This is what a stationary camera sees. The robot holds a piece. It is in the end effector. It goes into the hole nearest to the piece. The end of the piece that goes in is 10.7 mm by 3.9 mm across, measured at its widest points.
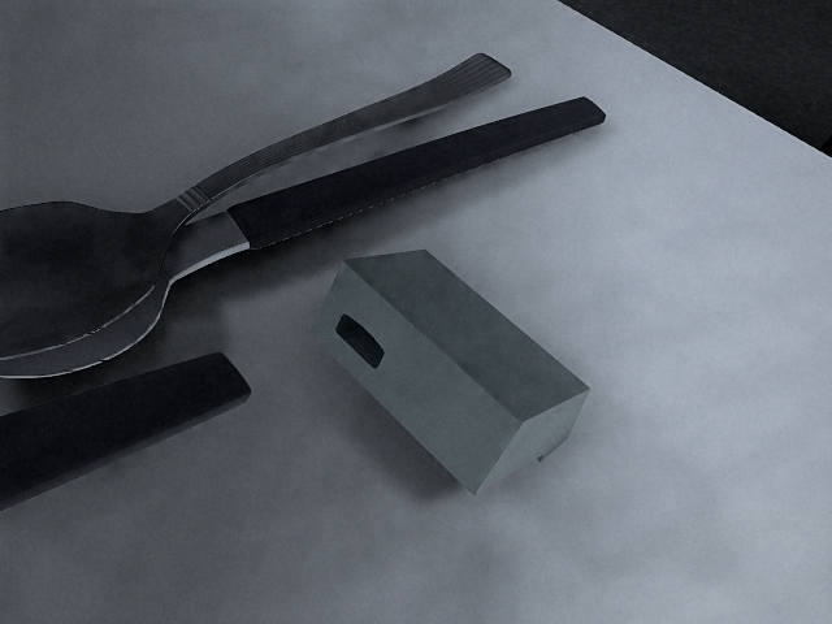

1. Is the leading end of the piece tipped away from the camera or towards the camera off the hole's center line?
Towards
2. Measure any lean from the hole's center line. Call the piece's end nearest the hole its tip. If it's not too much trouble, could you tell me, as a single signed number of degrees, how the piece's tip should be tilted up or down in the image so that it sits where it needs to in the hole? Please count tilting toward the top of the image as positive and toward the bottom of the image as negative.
-5°
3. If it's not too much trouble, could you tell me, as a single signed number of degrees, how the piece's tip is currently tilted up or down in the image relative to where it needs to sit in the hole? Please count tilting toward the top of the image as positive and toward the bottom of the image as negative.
+5°
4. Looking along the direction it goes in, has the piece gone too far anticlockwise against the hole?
No
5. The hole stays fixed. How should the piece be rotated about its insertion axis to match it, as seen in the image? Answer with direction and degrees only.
counterclockwise 5 degrees
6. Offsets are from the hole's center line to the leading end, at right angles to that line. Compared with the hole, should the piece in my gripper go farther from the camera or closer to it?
It should go closer to the camera.
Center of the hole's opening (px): (360, 340)
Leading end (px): (238, 373)
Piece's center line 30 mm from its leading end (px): (56, 439)
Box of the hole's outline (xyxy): [336, 314, 383, 367]
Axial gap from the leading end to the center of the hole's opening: 26 mm
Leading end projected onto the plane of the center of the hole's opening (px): (343, 347)
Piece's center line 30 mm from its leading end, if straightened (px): (64, 418)
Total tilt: 9°
